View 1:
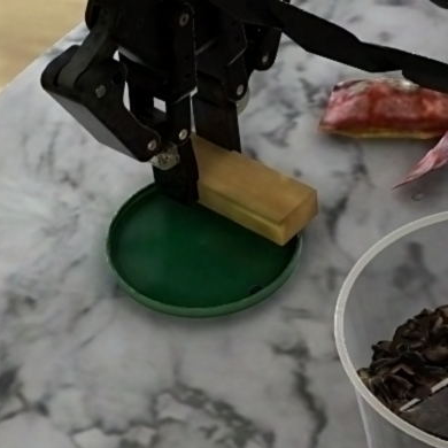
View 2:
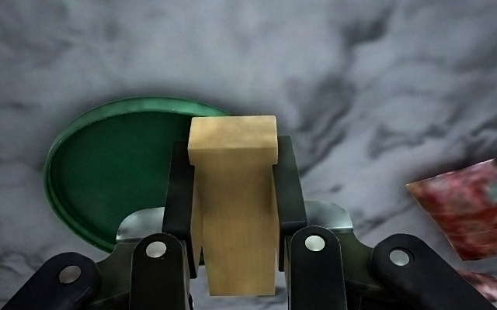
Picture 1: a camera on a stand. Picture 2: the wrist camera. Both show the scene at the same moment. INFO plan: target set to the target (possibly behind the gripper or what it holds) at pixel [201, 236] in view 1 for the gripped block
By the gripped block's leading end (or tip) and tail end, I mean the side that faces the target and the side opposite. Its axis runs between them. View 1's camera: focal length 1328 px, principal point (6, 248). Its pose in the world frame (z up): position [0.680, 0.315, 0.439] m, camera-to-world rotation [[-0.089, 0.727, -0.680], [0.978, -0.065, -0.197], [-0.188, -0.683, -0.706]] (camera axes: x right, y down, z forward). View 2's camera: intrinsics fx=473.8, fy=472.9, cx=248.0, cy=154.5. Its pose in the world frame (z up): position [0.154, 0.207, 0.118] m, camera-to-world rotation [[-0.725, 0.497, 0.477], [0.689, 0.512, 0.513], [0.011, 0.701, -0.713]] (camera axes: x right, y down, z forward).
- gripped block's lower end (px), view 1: (234, 196)
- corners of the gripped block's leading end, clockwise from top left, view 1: (155, 181), (190, 150), (319, 213), (282, 247)
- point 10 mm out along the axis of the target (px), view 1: (199, 221)
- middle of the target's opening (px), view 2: (167, 201)
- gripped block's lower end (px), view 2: (238, 201)
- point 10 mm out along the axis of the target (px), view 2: (164, 224)
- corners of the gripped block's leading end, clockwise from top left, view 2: (191, 116), (275, 114), (273, 263), (211, 264)
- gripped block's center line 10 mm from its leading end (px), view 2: (238, 223)
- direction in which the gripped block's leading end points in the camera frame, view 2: [0.00, -0.67, 0.74]
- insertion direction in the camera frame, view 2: [-0.01, -0.70, 0.71]
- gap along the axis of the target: 3 mm
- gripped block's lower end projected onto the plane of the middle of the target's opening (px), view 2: (238, 195)
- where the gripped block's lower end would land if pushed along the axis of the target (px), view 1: (235, 201)
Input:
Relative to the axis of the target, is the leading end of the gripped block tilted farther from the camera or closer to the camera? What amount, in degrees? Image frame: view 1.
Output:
1 degree closer
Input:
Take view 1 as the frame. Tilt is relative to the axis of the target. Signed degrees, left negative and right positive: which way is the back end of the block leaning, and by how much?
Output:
-2°
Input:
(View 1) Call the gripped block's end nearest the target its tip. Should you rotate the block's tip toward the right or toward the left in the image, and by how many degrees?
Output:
Toward the left, 2°
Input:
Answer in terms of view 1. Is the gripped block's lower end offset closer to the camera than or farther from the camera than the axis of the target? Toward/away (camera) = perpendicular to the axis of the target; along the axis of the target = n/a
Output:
farther
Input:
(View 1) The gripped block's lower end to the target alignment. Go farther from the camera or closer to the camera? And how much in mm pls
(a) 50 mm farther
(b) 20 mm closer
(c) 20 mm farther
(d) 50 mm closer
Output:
b
